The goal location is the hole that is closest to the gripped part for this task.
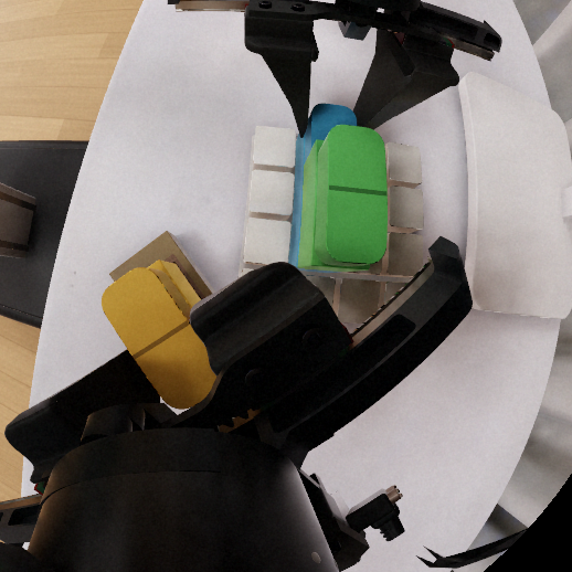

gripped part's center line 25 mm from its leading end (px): (176, 328)

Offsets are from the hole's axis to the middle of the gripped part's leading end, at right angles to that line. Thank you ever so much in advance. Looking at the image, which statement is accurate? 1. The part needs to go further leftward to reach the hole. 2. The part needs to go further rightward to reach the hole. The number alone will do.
1

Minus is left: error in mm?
4.1 mm

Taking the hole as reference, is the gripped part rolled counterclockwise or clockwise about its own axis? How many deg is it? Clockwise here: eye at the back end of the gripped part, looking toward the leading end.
1 degree clockwise

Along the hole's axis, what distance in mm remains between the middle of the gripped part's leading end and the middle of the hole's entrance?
Can't tell exactly from nearly end-on: about 5 to 27 mm. A side view would help.
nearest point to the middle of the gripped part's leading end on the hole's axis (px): (177, 320)
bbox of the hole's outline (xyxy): [135, 260, 234, 370]
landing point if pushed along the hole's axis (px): (190, 318)
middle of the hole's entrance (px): (183, 316)

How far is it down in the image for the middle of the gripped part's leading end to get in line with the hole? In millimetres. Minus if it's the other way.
-0.9
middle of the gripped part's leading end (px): (185, 322)
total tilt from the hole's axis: 0 degrees
